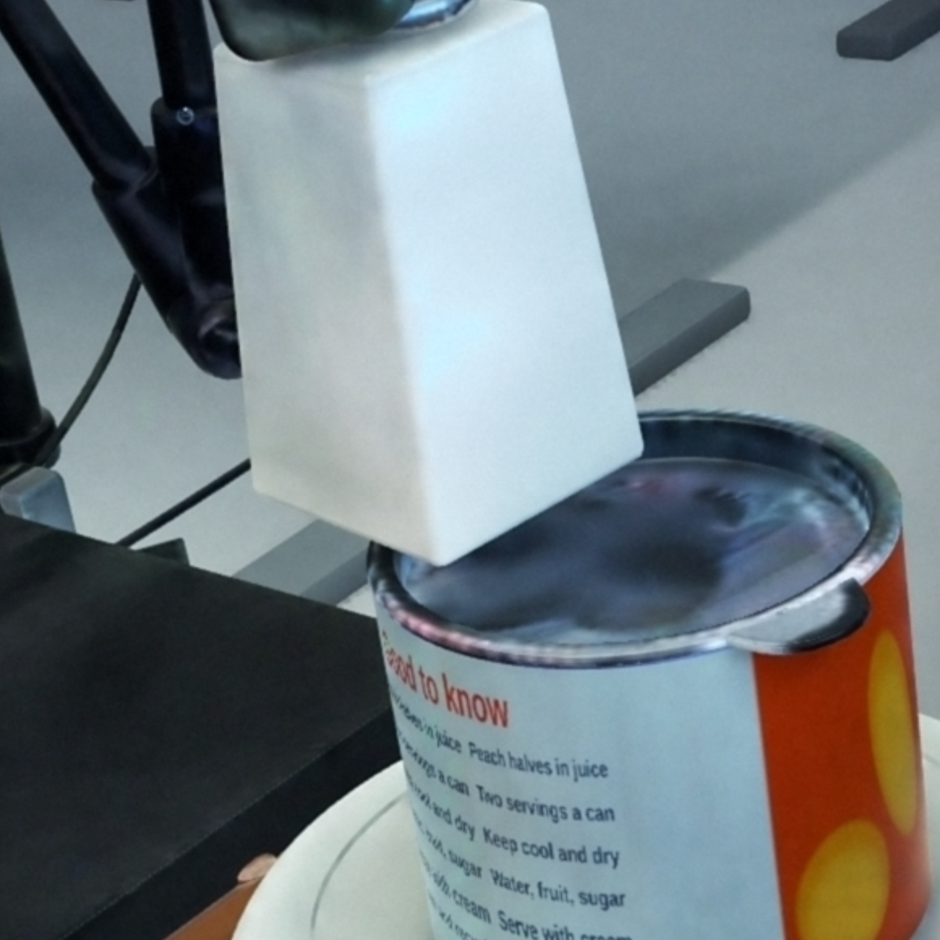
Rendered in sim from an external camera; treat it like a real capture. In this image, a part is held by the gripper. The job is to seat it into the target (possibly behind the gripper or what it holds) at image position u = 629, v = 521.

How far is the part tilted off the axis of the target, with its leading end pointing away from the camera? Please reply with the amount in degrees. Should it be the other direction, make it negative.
1
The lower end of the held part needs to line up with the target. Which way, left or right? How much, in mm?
right, 21.0 mm
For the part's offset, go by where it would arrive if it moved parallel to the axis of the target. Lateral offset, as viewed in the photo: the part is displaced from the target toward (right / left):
Left
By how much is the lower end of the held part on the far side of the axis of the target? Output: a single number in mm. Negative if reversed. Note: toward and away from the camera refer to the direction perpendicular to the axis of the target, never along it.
7.7
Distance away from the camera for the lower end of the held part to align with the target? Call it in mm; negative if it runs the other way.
-7.7
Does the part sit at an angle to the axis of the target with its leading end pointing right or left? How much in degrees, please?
left, 1°
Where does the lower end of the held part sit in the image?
[448, 476]
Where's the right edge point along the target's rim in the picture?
[869, 486]
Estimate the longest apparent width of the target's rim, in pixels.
480 px
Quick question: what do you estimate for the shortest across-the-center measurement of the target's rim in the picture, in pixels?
215 px
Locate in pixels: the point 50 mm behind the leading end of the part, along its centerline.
[395, 89]
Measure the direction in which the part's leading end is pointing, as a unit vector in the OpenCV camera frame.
[0.14, 0.88, 0.44]
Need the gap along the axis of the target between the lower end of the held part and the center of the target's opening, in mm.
5.9 mm
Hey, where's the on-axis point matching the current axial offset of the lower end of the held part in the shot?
[623, 477]
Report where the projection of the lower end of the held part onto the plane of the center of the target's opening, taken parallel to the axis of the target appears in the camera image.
[455, 518]
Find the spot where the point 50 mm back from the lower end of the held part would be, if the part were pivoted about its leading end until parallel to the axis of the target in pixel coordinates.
[384, 88]
